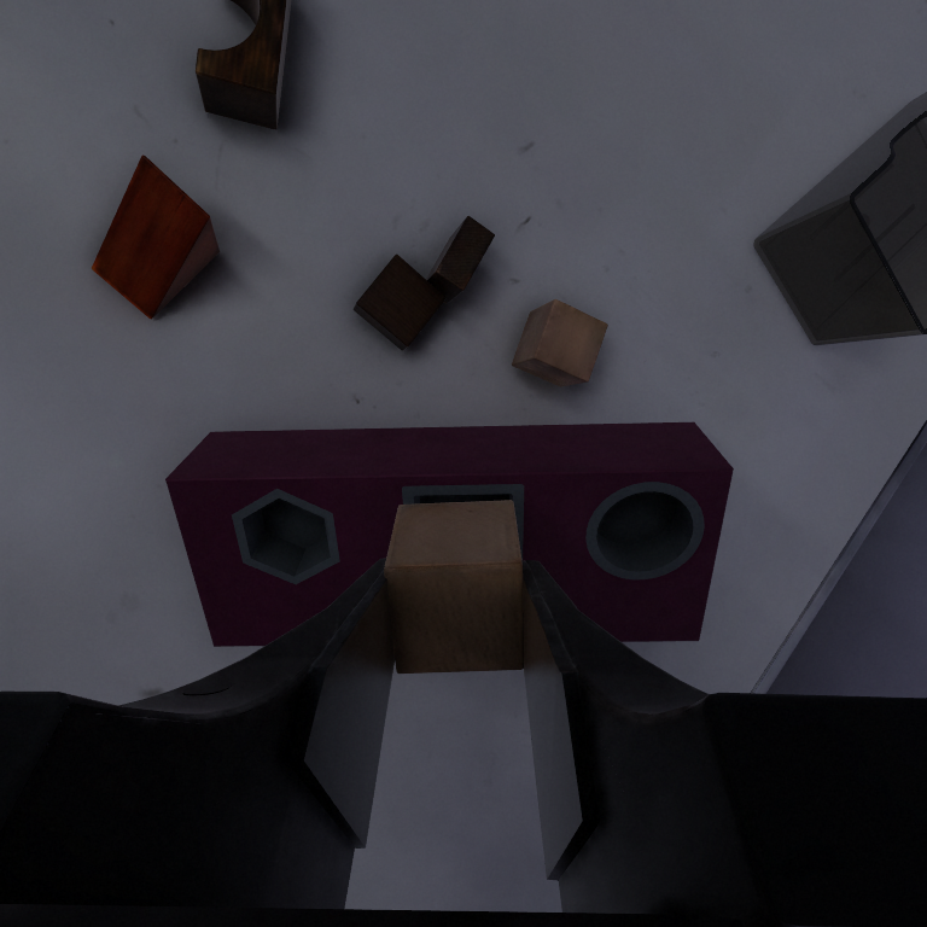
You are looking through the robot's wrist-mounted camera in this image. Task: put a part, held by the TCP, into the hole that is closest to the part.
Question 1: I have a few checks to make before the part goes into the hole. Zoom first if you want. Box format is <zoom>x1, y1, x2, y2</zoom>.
<zoom>310, 310, 640, 640</zoom>
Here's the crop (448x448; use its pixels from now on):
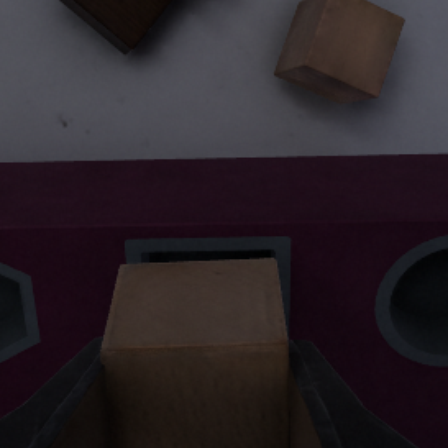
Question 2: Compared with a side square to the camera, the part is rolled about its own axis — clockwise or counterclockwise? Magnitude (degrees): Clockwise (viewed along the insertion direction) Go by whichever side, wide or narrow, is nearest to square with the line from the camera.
counterclockwise, 5°
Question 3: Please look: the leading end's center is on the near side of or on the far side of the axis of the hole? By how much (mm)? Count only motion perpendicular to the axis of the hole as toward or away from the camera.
near side, 15.3 mm
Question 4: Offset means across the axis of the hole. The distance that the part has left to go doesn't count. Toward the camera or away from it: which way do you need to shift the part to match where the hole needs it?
Away
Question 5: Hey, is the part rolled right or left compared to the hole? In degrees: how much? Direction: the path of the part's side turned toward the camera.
left, 1°
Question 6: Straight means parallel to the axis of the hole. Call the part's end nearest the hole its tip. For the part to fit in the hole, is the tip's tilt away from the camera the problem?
Yes
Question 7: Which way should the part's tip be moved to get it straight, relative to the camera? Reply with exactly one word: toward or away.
toward
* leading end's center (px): (201, 325)
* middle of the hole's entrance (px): (209, 306)
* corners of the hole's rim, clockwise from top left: (140, 252), (275, 249), (274, 357), (148, 359)
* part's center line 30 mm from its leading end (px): (198, 423)
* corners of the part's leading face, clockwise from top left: (119, 262), (276, 256), (278, 384), (133, 389)
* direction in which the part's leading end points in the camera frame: [0.01, -0.41, 0.91]
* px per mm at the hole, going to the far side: 3.5
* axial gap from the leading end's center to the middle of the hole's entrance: 29.6 mm
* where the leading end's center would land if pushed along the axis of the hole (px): (204, 251)
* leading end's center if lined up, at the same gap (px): (207, 386)
